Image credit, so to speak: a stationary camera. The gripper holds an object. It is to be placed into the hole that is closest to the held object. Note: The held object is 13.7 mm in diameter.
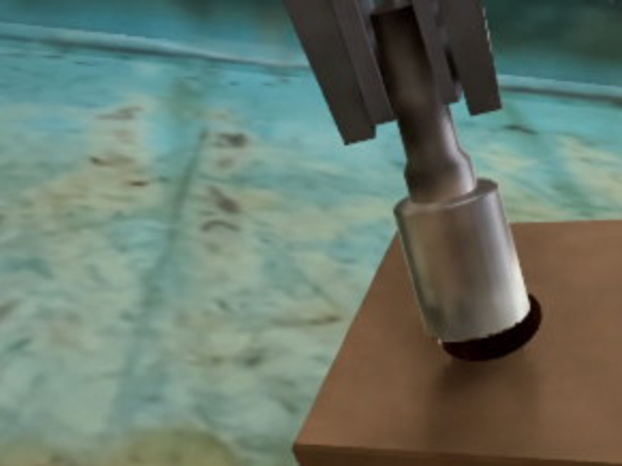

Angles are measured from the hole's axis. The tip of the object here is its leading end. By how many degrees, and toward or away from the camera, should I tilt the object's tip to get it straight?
20.2 degrees, away from the camera.

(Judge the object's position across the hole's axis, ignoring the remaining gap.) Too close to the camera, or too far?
Too close.

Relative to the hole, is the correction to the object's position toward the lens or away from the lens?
Away from the lens

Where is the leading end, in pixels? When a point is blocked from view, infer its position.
(477, 320)

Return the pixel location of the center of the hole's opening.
(488, 322)

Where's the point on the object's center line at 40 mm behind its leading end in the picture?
(398, 22)

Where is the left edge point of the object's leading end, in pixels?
(425, 334)

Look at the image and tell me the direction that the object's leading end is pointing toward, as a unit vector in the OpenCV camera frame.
[0.26, 0.96, 0.12]

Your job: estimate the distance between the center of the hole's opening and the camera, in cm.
16.9 cm

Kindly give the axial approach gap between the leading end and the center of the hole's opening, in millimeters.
5.8 mm

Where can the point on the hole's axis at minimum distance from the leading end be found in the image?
(477, 290)

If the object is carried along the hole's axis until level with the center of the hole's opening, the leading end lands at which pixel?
(489, 353)

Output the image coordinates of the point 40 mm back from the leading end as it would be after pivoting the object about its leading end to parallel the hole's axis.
(385, 60)

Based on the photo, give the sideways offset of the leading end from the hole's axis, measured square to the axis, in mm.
6.1 mm
